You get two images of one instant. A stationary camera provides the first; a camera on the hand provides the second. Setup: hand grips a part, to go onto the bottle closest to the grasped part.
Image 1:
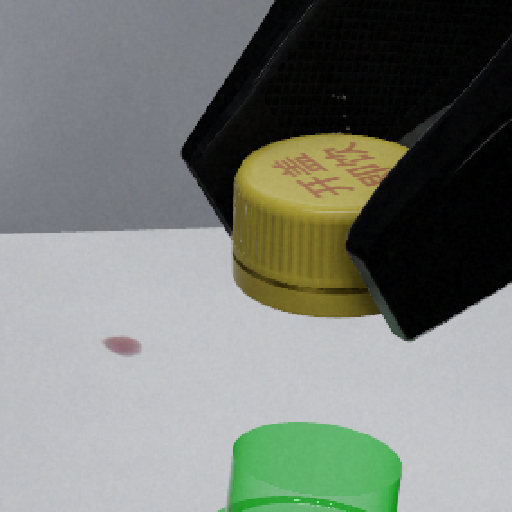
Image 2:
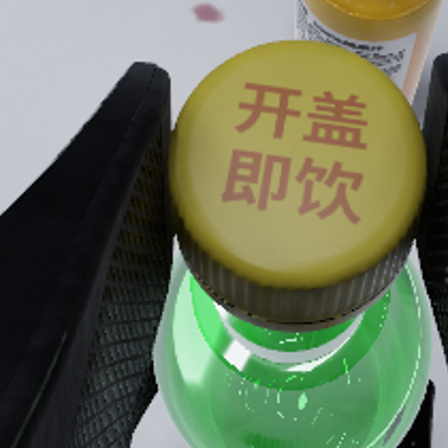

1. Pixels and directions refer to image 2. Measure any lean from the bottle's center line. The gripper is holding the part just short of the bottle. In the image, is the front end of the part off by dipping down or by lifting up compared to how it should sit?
down
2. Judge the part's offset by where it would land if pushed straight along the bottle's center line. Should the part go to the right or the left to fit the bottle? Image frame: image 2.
It should go to the left.
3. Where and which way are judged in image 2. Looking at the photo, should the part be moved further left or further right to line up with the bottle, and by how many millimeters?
Further left, 1 mm
